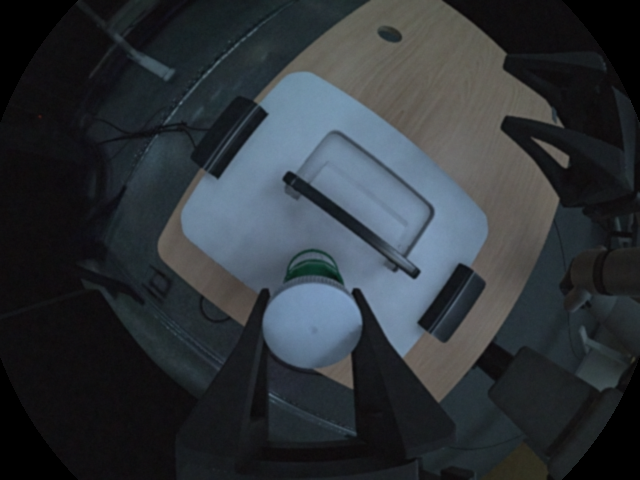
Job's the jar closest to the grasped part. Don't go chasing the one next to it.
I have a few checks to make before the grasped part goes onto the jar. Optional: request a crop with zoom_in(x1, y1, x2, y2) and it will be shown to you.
zoom_in(220, 230, 380, 390)
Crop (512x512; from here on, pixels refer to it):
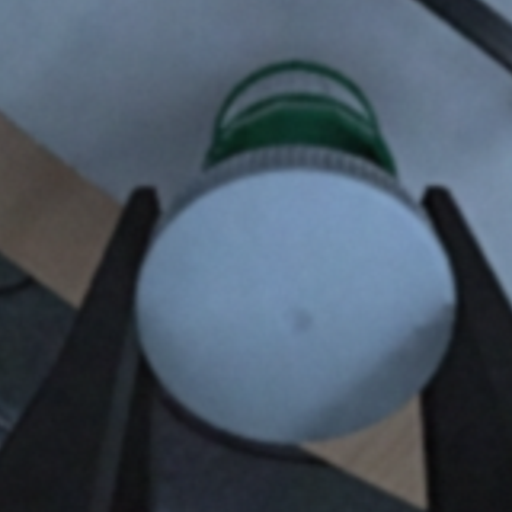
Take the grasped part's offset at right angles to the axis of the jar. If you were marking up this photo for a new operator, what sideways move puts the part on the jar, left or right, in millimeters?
Right, 2 mm
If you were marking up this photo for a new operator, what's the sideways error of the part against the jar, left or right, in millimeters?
Left, 2 mm
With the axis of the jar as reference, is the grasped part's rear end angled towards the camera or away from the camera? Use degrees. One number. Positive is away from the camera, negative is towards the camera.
3
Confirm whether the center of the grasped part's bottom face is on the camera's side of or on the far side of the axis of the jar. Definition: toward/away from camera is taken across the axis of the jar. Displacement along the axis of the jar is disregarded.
far side
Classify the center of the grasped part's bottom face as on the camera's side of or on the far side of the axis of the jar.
far side
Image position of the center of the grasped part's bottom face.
(294, 288)
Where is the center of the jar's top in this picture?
(300, 207)
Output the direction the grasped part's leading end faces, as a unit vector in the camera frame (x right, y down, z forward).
[-0.06, -0.13, 0.99]
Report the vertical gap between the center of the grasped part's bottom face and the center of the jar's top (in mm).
28
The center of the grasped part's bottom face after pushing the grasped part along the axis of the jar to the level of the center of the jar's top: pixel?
(292, 222)
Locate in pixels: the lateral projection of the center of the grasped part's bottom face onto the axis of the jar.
(304, 270)
